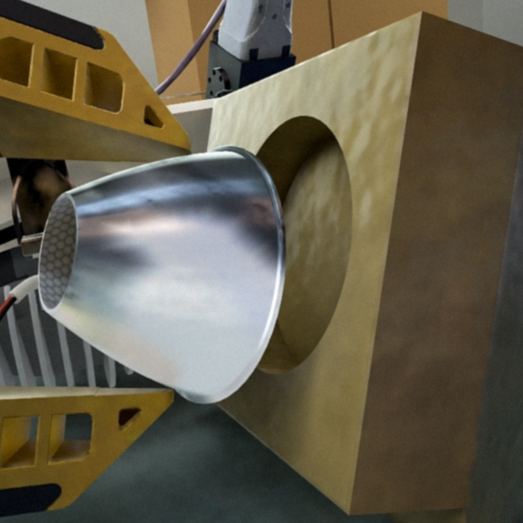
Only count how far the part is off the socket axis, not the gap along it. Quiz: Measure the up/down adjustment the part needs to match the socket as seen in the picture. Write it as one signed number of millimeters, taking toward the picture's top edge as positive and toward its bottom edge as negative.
+11.0 mm
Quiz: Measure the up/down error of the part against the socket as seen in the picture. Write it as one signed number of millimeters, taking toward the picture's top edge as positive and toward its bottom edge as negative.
-11.0 mm
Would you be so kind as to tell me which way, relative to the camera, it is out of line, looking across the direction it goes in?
Away from the camera
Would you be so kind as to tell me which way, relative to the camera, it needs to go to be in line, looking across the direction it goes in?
Toward the camera
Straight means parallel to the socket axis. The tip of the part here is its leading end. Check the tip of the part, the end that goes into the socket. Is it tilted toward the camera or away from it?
Away from it
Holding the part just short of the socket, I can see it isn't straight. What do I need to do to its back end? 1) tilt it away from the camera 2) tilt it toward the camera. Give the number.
1
